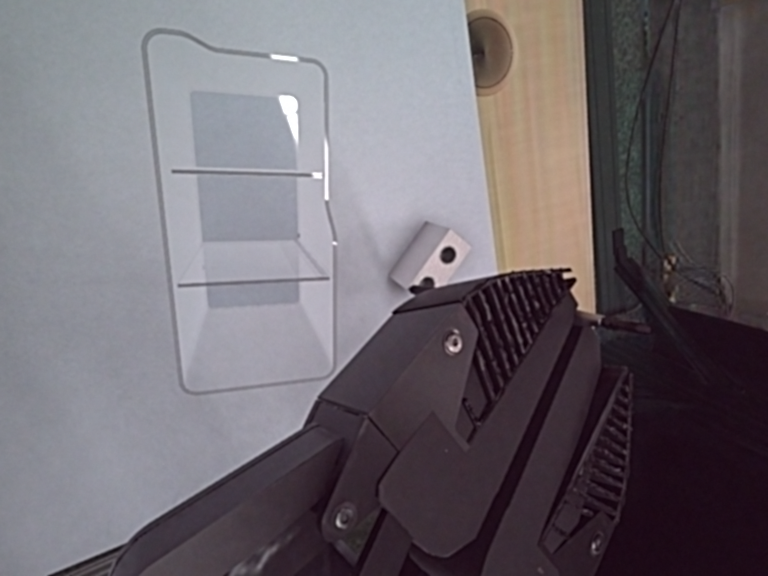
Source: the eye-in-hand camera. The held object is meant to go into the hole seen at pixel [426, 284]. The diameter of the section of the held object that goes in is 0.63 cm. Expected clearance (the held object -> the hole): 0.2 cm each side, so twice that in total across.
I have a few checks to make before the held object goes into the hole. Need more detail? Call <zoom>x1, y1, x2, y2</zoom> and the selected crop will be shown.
<zoom>370, 240, 470, 340</zoom>
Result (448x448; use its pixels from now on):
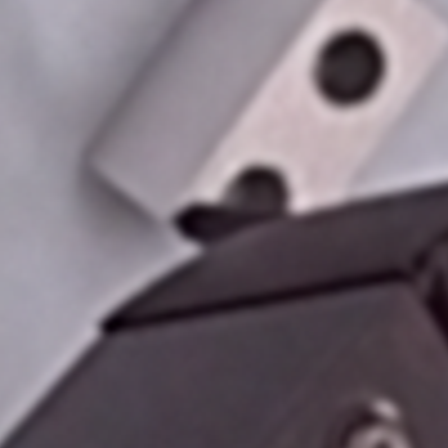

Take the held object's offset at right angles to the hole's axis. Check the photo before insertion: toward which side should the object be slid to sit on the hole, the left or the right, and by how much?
The right, 10 mm

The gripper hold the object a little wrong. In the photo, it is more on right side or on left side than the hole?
Left side

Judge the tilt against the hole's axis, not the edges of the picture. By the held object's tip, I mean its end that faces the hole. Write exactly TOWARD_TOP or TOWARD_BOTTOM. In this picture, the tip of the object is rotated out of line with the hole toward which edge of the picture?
TOWARD_BOTTOM

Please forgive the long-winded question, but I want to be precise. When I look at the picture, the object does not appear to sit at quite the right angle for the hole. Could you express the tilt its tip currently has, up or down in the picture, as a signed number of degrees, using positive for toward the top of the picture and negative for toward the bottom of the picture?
-11.8°

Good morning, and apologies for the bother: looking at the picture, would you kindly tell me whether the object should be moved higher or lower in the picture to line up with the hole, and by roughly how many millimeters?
Higher, by 2 mm

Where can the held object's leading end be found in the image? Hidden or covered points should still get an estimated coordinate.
[186, 221]

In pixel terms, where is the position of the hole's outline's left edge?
[218, 204]

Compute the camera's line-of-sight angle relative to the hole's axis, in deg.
28.6 degrees

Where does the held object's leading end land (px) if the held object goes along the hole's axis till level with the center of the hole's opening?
[184, 219]
